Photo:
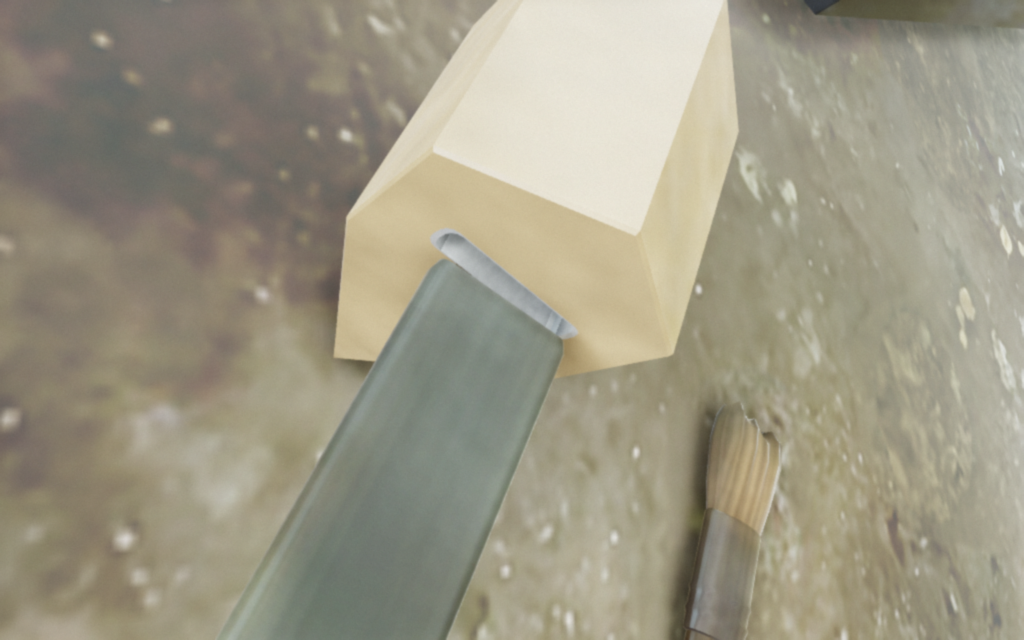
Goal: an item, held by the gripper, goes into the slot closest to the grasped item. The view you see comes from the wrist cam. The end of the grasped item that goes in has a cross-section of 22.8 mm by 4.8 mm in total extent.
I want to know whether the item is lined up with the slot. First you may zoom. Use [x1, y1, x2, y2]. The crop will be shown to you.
[120, 60, 700, 640]
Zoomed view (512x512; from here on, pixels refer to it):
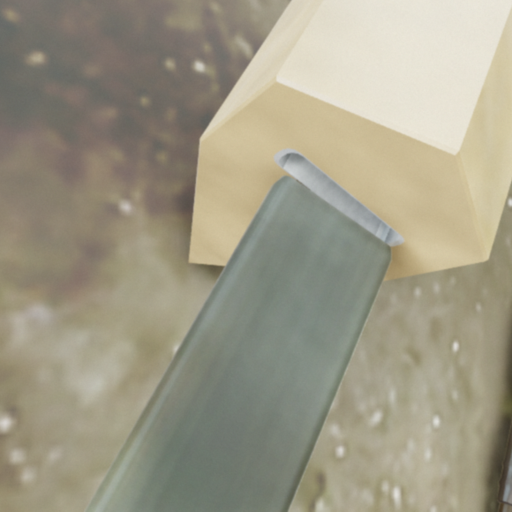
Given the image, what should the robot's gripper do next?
Turn the item 8° clockwise, as seen from its rear end. Then push it straight in.
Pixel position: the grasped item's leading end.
[337, 215]
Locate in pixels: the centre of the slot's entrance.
[341, 201]
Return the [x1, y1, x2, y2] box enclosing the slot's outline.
[274, 149, 404, 245]
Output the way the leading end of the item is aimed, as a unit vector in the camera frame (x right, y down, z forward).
[0.37, -0.80, 0.48]
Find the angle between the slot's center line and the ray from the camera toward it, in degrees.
59°
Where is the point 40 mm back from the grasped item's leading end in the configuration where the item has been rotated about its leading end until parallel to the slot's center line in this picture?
[220, 464]
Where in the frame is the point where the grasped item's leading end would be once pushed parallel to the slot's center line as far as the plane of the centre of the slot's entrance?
[343, 202]
